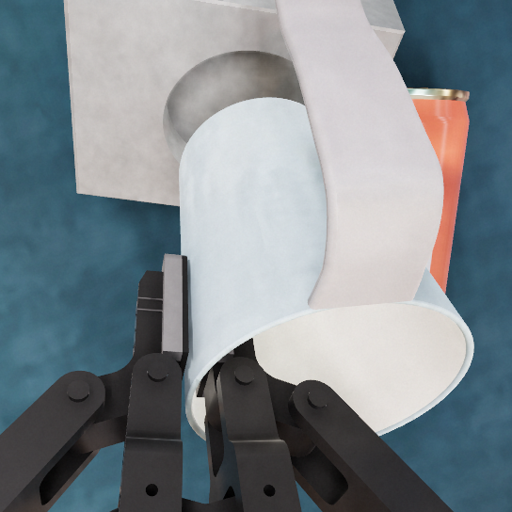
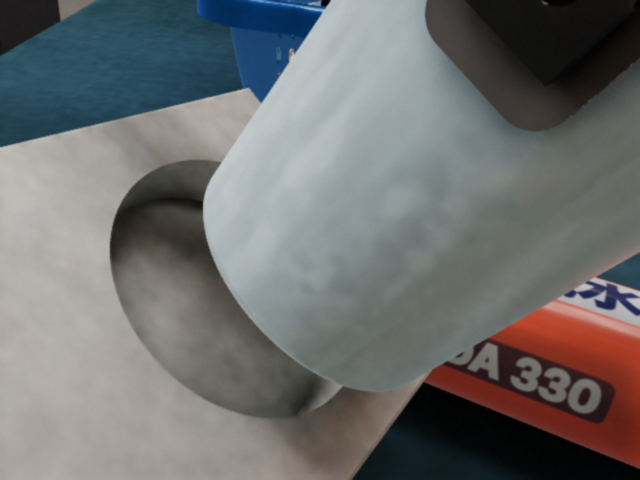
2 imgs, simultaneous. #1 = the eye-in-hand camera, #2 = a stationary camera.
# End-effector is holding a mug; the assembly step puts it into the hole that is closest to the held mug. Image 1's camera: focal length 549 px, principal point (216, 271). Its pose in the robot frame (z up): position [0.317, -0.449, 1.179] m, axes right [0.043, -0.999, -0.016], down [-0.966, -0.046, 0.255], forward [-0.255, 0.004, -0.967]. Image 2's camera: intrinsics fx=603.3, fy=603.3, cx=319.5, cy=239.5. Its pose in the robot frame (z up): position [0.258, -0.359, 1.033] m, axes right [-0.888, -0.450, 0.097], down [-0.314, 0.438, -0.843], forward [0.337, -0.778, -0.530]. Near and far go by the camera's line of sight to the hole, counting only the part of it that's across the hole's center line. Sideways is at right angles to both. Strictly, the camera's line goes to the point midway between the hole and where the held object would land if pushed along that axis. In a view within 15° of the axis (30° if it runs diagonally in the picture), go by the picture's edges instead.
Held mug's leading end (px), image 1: (256, 165)
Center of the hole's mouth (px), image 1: (245, 128)
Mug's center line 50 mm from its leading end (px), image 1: (284, 254)
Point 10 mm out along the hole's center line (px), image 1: (245, 143)
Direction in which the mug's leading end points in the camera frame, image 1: [-0.15, -0.73, 0.67]
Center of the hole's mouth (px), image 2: (250, 276)
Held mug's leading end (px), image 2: (317, 271)
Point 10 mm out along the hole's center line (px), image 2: (274, 255)
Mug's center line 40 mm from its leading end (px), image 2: (446, 151)
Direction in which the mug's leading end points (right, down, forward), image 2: [-0.63, 0.61, 0.48]
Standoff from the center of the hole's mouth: 11.9 mm
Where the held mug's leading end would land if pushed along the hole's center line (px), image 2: (287, 294)
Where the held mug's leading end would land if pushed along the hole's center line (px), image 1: (256, 147)

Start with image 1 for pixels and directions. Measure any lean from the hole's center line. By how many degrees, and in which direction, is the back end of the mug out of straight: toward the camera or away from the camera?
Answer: 2°, toward the camera

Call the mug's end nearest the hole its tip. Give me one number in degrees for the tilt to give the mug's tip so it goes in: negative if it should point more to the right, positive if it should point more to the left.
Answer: -10°

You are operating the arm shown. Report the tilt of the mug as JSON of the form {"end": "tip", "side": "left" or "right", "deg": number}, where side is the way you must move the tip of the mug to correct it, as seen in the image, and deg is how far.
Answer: {"end": "tip", "side": "right", "deg": 10}

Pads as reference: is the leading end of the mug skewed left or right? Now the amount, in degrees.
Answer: Left, 5°

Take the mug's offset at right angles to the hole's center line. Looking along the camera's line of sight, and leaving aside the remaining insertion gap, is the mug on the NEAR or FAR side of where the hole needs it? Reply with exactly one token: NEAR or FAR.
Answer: FAR

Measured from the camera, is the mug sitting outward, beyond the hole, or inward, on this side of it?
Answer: Outward
